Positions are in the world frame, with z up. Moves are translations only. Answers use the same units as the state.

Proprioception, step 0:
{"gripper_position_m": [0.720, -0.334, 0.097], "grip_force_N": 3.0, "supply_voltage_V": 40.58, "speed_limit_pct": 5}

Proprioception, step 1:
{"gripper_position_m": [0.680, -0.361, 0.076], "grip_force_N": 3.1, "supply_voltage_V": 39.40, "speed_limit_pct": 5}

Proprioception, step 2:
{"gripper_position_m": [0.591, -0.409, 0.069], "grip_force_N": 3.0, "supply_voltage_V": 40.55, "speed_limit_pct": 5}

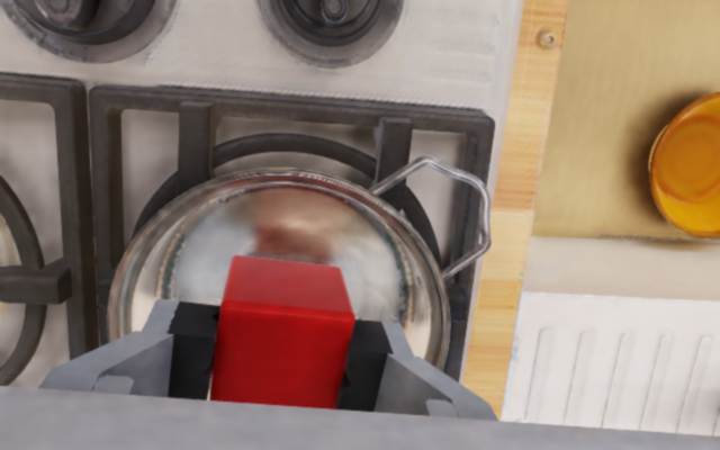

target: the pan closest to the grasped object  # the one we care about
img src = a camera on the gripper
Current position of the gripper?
[0.591, -0.409, 0.069]
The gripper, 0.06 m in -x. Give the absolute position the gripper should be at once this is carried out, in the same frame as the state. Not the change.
[0.531, -0.409, 0.069]
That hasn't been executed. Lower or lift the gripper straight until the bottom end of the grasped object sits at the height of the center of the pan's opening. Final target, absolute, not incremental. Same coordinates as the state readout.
[0.591, -0.409, 0.064]
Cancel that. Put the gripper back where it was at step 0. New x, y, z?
[0.720, -0.334, 0.097]
